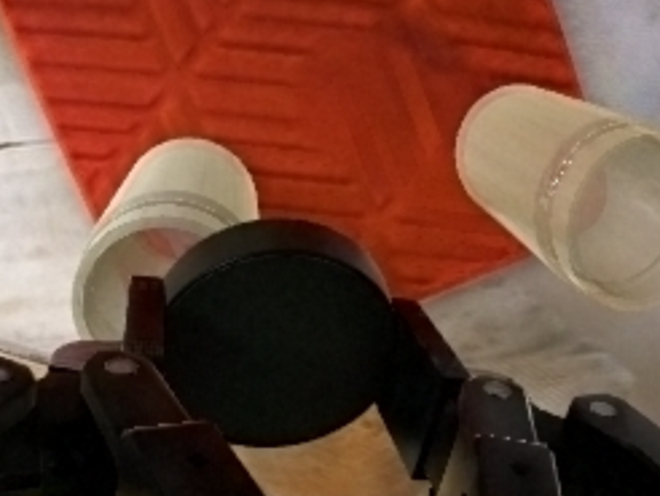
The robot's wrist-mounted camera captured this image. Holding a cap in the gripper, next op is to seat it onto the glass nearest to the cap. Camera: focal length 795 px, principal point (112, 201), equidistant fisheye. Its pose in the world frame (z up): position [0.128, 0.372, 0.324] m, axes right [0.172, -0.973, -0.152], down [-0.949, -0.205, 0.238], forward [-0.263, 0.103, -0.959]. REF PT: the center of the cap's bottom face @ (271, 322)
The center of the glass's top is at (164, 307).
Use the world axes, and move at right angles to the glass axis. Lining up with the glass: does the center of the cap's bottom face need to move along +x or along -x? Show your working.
Move right ≈ -24.0 mm, along [0.14, -0.99, 0.00]
Move farther from the camera ≈ 5.6 mm, along [-0.99, -0.14, 0.00]
x: -24.0 × 0.14 + 5.6 × -0.99 = -8.9 mm
Answer: -x
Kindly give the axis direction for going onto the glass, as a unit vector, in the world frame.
[0.00, 0.00, -1.00]
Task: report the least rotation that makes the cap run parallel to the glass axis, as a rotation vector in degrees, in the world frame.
[-6, 13, 0]
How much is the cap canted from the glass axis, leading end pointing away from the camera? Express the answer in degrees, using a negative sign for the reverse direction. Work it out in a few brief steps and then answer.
If it were straight, the cap would be seen about 23° from end-on
It's seen about 37° from end-on
Its back end leans 37 - 23 = 14° farther from the camera, so its leading end points closer to the camera
Answer: -14
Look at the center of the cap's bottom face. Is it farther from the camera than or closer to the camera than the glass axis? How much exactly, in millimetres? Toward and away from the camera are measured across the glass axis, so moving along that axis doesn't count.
closer, 5.6 mm
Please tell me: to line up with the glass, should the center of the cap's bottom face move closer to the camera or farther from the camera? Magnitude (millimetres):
farther, 5.6 mm
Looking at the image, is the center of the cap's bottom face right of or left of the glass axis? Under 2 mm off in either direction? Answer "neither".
right
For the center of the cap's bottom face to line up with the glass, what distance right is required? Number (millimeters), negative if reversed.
-24.0
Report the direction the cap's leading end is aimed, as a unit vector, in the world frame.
[0.22, 0.10, -0.97]
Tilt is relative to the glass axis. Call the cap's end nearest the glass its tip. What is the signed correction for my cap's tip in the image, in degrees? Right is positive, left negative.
4°
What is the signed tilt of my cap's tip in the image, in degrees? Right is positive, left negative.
-4°
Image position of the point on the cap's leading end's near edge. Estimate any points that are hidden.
(286, 217)
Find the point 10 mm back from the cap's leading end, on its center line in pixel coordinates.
(275, 352)
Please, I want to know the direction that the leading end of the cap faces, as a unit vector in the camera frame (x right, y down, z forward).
[0.09, -0.46, 0.88]
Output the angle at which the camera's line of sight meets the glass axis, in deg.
22°
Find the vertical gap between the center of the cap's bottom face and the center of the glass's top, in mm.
17.9 mm
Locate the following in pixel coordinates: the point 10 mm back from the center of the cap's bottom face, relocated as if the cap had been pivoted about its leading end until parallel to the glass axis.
(273, 342)
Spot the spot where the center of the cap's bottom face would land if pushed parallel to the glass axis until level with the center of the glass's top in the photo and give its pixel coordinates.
(268, 293)
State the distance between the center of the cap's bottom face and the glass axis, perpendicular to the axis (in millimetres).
24.6 mm
